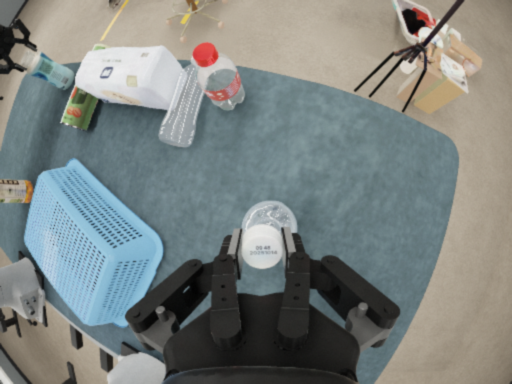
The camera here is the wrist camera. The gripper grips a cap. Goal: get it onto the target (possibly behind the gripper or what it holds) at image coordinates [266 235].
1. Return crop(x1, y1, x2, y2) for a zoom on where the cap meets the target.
crop(210, 210, 310, 310)
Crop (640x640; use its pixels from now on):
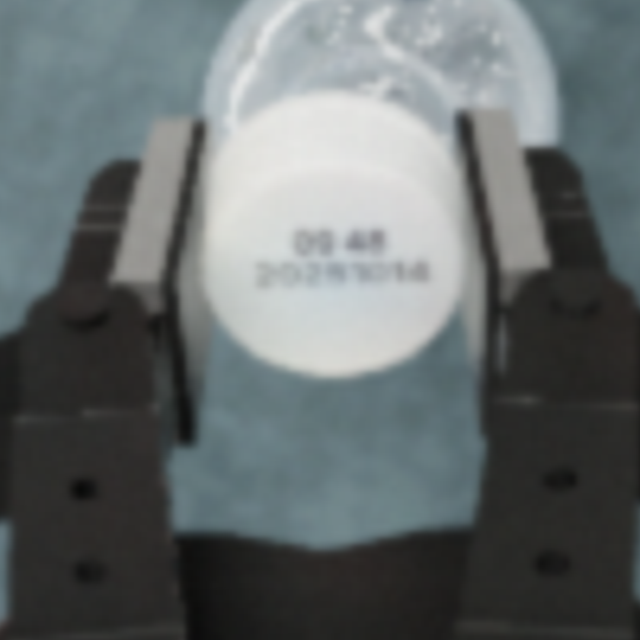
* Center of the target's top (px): (360, 160)
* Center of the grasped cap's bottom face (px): (334, 205)
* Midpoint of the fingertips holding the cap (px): (335, 207)
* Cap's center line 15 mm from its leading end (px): (333, 278)
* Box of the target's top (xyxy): [272, 71, 449, 246]
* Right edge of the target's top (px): (450, 160)
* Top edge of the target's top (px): (360, 71)
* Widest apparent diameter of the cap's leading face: 259 px
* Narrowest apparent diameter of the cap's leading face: 218 px
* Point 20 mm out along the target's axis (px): (348, 184)
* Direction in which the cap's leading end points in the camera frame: [0.03, -0.33, 0.94]
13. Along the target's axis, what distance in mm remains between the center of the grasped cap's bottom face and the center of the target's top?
Unclear when looking along the axis: about 23 to 45 mm. A look from the side would help.
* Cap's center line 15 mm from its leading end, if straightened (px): (320, 231)
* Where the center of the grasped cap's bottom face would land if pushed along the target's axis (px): (356, 161)
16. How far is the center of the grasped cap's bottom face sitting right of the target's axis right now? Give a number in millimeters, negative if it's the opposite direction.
-1
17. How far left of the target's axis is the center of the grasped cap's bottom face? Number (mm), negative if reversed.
1
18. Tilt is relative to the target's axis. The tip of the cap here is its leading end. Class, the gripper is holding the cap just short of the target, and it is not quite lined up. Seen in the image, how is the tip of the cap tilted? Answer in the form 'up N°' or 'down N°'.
up 21°
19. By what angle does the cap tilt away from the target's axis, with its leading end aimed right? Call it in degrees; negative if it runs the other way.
-5
